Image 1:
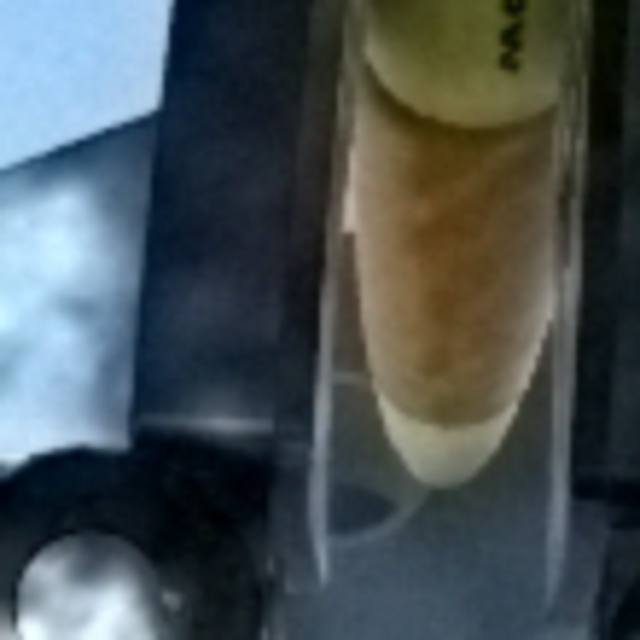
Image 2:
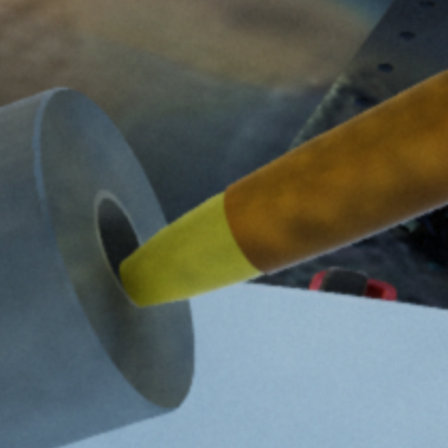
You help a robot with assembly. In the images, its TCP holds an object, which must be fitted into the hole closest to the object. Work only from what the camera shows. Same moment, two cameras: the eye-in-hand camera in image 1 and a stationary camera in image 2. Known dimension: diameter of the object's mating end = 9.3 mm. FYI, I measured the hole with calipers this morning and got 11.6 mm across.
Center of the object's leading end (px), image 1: (443, 452)
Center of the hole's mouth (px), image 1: (331, 457)
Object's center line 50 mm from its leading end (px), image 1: (472, 33)
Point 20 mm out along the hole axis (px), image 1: (327, 279)
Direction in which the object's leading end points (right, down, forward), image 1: [-0.02, 0.40, 0.92]
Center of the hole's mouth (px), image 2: (123, 249)
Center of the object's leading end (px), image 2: (129, 286)
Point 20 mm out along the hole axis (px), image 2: (292, 191)
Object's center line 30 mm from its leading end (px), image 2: (378, 170)
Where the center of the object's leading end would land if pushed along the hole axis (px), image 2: (117, 290)
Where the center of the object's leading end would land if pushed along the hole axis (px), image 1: (442, 464)
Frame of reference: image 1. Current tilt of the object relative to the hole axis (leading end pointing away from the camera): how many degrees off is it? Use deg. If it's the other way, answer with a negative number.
+8
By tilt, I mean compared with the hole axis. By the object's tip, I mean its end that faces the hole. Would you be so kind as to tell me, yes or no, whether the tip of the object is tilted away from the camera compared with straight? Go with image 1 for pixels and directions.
Yes
